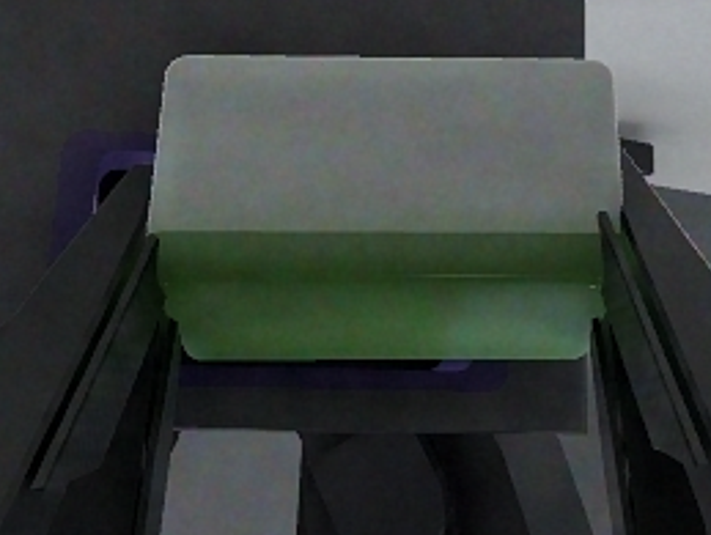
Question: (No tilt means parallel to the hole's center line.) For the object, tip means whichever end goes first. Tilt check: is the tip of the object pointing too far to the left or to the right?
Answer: right

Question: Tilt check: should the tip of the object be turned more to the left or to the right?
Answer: left

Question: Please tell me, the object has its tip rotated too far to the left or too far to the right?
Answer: Too far to the right.

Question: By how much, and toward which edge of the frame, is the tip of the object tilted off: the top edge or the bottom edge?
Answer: 13.3° toward the bottom edge

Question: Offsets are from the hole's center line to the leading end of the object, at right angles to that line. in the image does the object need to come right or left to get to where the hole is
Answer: left

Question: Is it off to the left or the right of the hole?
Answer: right

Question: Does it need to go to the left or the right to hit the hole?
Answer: left
